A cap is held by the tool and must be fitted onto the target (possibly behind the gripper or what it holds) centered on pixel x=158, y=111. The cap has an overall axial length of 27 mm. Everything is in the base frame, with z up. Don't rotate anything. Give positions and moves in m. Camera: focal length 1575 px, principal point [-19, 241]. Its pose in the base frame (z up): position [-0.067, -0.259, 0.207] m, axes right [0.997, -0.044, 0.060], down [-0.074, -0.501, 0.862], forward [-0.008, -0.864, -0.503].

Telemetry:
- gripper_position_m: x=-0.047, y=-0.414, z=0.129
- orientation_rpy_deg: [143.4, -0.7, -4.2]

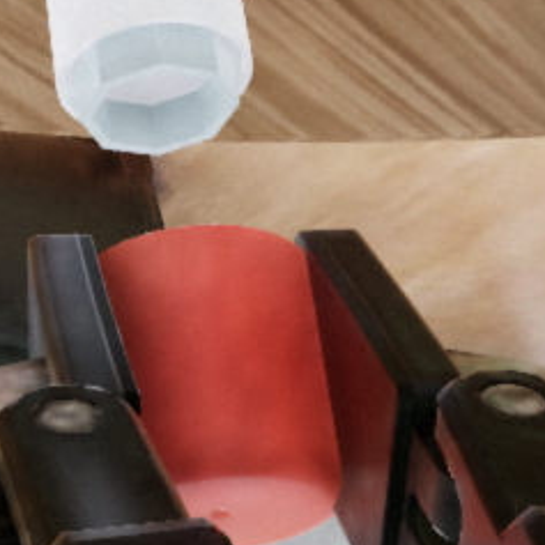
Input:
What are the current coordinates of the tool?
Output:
x=-0.047, y=-0.414, z=0.129

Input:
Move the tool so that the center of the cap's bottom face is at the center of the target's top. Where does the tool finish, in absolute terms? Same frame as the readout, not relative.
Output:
x=-0.047, y=-0.416, z=0.105
